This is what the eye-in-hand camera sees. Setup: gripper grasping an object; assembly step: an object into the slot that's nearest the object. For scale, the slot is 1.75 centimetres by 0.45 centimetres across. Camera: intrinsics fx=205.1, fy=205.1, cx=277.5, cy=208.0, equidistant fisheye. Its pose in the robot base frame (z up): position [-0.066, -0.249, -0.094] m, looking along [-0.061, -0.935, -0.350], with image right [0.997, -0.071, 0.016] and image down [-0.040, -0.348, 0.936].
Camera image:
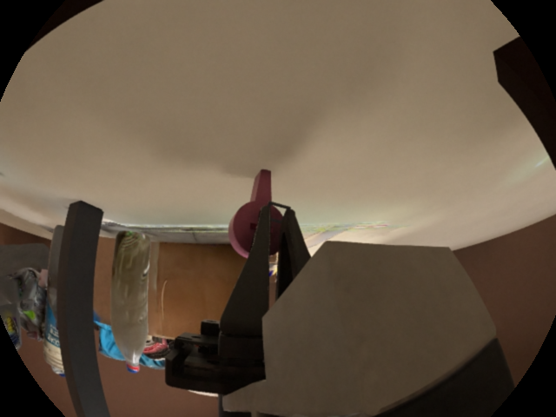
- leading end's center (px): (273, 220)
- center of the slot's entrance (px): (261, 227)
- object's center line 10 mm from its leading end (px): (276, 212)
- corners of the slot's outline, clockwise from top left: (250, 222), (273, 226), (272, 232), (249, 228)
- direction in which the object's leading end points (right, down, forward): [-0.23, 0.57, 0.79]
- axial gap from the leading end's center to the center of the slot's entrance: 11.1 mm
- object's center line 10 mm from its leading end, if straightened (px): (279, 216)
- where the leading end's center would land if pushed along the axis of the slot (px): (267, 224)

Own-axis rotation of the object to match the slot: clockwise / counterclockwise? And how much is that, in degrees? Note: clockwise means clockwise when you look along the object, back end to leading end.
counterclockwise, 12°

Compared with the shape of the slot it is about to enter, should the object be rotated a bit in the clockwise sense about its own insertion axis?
No

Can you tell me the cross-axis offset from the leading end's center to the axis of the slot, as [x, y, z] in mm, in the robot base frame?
[-3.6, 2.0, 2.7]

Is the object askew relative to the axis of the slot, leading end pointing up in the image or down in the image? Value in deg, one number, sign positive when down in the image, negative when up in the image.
15

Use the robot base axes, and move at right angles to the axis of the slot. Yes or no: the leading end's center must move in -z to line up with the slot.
no

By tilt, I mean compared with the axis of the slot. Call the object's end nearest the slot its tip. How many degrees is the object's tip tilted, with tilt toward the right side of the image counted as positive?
11°

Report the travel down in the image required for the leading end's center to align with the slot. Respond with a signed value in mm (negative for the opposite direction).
2.7

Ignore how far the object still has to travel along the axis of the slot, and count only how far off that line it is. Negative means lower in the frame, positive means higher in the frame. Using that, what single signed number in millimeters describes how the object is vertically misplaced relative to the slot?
+2.7 mm

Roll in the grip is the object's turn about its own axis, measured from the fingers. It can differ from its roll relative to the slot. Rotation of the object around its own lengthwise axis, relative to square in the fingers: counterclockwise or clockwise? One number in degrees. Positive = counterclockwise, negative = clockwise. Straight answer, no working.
-10

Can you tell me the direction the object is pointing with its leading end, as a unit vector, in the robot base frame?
[-0.30, -0.92, 0.26]
